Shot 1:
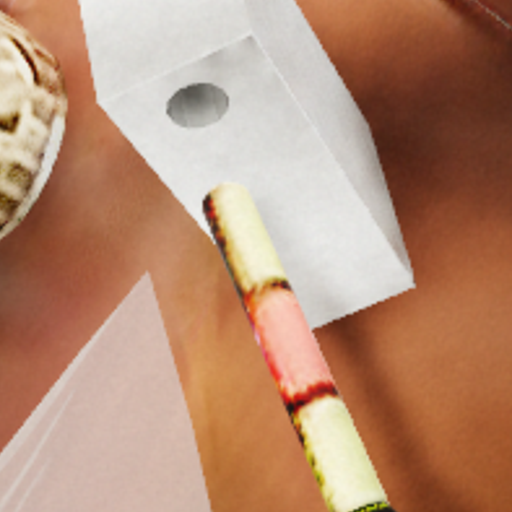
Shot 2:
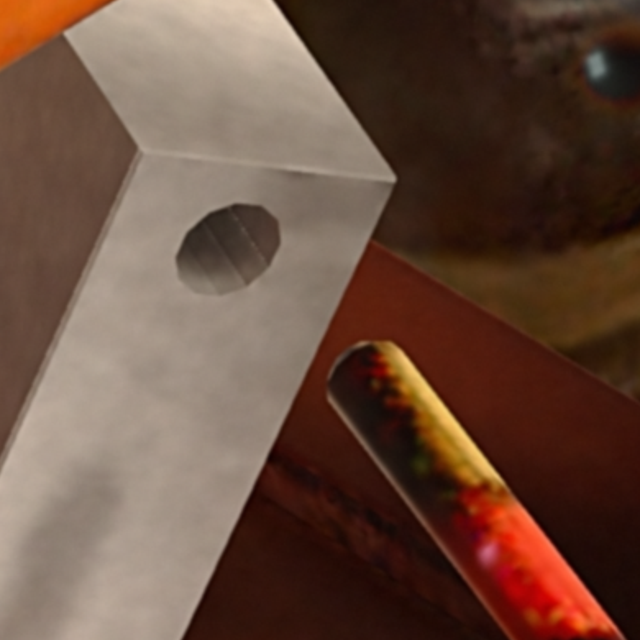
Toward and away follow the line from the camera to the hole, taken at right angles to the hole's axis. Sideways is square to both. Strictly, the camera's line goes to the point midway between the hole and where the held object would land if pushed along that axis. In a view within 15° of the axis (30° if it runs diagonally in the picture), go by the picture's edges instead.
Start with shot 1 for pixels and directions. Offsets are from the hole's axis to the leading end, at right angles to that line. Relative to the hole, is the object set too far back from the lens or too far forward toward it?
Too far forward toward the lens, 3.5 mm.

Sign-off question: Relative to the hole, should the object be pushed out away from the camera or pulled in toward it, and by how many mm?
Out away from the camera, 3.5 mm

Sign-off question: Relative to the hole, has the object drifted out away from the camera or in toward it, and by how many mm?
In toward the camera, 3.5 mm

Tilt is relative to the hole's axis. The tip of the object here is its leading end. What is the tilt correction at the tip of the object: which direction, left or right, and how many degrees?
Right, 8.5°

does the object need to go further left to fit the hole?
yes
